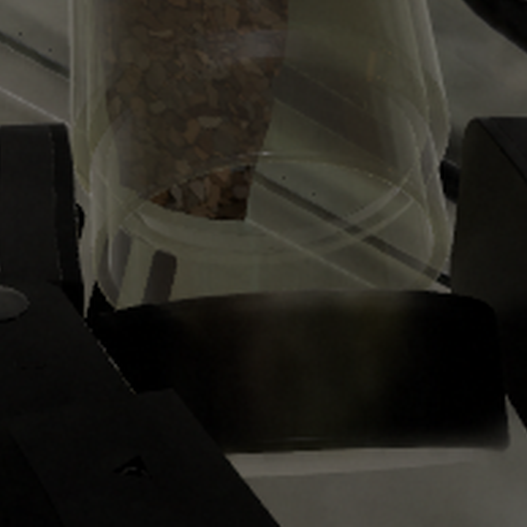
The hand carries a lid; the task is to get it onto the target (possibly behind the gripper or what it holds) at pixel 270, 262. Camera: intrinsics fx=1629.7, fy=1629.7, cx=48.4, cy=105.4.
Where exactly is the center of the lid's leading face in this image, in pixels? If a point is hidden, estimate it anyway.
(272,322)

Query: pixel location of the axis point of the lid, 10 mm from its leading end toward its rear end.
(279,423)

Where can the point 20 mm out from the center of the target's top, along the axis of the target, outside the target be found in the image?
(287,432)

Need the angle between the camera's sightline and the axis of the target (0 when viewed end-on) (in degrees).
57°

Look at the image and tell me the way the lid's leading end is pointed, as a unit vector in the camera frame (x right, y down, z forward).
[-0.04, -0.96, 0.27]

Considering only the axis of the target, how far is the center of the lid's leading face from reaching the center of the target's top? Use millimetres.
10.1 mm

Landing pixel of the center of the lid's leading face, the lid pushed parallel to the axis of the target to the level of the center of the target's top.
(264,239)

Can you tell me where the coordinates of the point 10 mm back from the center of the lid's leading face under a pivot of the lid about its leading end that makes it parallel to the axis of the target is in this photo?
(280,412)

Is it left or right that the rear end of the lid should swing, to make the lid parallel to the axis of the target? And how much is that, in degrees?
right, 1°

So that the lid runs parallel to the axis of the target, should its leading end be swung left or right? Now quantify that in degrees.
left, 1°

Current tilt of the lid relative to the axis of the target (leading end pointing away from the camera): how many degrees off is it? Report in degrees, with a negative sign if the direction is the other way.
-23

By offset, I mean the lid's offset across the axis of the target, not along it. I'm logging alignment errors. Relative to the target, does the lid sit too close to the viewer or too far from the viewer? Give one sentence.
It sits too close to the viewer.

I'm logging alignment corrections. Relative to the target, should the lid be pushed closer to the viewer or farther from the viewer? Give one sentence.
It should be pushed farther from the viewer.

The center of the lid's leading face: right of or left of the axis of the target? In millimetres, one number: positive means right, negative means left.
-0.4

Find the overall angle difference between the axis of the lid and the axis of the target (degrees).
23°

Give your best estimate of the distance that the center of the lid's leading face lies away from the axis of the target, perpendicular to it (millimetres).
4.5 mm
